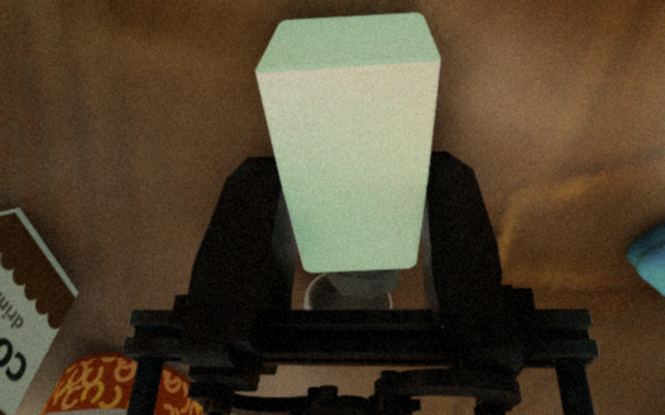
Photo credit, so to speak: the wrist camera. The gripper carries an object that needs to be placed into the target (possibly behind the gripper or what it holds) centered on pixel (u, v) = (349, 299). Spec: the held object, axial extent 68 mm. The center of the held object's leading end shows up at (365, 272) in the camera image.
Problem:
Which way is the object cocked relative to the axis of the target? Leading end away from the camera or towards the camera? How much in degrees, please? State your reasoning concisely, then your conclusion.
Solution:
If it were straight, the object would be seen about 45° from end-on
It's seen about 48° from end-on
Its rear end leans 48 - 45 = 3° away from the camera, so its leading end points towards the camera
Answer: towards, 3°

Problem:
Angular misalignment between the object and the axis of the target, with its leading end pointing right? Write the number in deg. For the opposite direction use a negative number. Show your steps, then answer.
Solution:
Leading end at (365, 272)
50 mm back along its center line: (357, 112)
If it were straight, that would be at (390, 119)
The difference has a component of 34.6 px left
At about 4.29 px/mm, that's 34.6 / 4.29 = 8.1 mm
Its rear end leans asin(8.1 / 50) = 9° that way, so its leading end points right
Answer: 9

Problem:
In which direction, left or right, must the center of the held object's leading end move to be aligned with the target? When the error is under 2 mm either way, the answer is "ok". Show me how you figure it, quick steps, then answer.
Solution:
Leading end at (365, 272), target at (349, 299)
Gap along the axis ≈ 15.6 mm
Pushed straight in, it lands at (359, 307)
Its miss has a component of 11.3 px right
Scale that way ≈ 3.24 px/mm
Offset = 11.3 / 3.24 = 3.5 mm
Answer: left

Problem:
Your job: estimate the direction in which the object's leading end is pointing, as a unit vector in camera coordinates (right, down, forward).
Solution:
[0.07, 0.82, 0.56]
